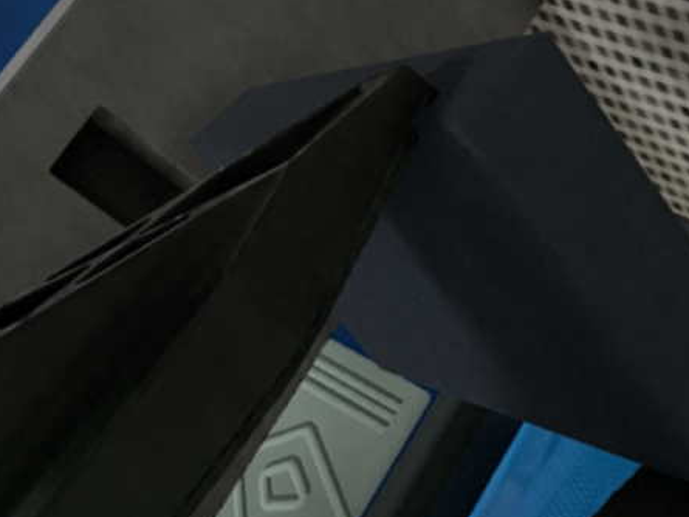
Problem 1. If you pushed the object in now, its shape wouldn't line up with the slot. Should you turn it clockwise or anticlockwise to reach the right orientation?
Turn it anticlockwise.
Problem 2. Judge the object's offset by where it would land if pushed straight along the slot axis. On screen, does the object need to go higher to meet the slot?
No
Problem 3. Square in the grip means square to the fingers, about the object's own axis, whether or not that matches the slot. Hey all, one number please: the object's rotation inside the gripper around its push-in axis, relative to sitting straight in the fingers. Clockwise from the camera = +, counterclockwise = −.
6°
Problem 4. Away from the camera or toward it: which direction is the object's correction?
Toward the camera.
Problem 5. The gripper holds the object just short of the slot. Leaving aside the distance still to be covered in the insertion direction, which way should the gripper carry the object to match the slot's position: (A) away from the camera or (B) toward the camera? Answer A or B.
B
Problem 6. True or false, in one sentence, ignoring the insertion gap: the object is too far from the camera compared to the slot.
True, it is too far from the camera.
